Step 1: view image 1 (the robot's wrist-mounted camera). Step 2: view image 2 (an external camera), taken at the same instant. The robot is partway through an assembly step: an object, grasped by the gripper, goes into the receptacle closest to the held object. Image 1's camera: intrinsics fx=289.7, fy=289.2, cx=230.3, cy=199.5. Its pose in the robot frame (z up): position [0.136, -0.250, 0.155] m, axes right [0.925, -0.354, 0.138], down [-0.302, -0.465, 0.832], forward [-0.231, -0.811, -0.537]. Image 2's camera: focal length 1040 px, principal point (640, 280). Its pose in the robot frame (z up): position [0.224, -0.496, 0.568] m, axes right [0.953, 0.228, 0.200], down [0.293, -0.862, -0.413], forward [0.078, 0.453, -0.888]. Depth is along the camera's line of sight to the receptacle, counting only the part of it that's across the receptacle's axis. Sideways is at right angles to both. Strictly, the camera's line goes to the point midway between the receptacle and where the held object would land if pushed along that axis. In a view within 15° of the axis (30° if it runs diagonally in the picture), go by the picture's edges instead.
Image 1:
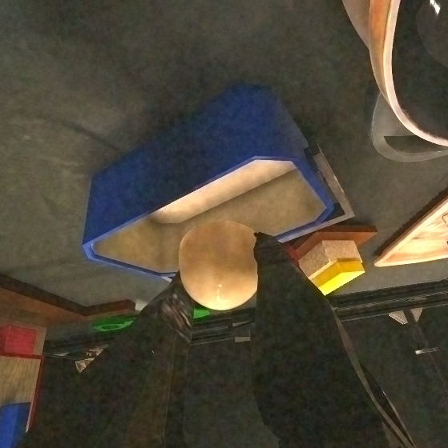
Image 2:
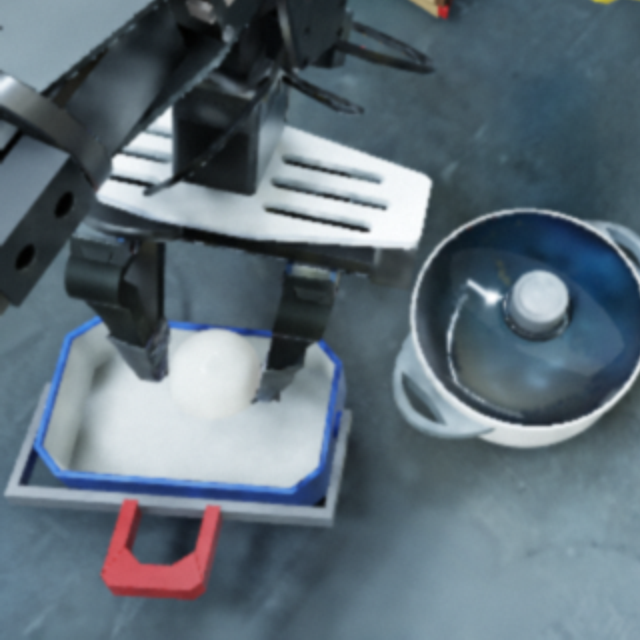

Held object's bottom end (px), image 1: (221, 248)
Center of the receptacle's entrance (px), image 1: (208, 234)
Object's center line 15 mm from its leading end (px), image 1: (221, 275)
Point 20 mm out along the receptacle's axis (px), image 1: (212, 271)
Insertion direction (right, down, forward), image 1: [-0.14, -0.83, 0.54]
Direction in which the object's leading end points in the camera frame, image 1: [-0.04, -0.64, 0.76]
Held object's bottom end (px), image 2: (215, 384)
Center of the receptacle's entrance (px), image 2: (194, 402)
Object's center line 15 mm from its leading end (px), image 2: (215, 364)
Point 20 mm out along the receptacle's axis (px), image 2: (186, 388)
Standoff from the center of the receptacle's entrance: 13.0 mm
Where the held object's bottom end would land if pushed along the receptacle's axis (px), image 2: (220, 393)
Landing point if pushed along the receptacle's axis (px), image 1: (218, 224)
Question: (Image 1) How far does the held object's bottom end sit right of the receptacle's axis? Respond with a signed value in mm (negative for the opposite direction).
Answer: 5.7
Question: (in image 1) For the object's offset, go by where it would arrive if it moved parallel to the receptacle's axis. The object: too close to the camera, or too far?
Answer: Too close
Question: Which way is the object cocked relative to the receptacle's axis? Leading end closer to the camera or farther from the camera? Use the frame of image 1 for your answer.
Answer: Farther
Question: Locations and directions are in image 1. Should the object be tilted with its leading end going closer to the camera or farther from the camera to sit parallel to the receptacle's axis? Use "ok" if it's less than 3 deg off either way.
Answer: Closer
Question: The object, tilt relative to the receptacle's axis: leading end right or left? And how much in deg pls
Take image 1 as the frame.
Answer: 5 deg right
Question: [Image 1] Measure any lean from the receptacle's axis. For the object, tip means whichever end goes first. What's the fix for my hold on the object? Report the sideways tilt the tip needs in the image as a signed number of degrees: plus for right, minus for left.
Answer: -5°
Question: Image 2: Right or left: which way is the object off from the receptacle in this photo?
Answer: It's off to the right.
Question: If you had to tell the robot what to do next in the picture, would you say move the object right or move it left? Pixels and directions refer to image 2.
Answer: I'd say move it left.
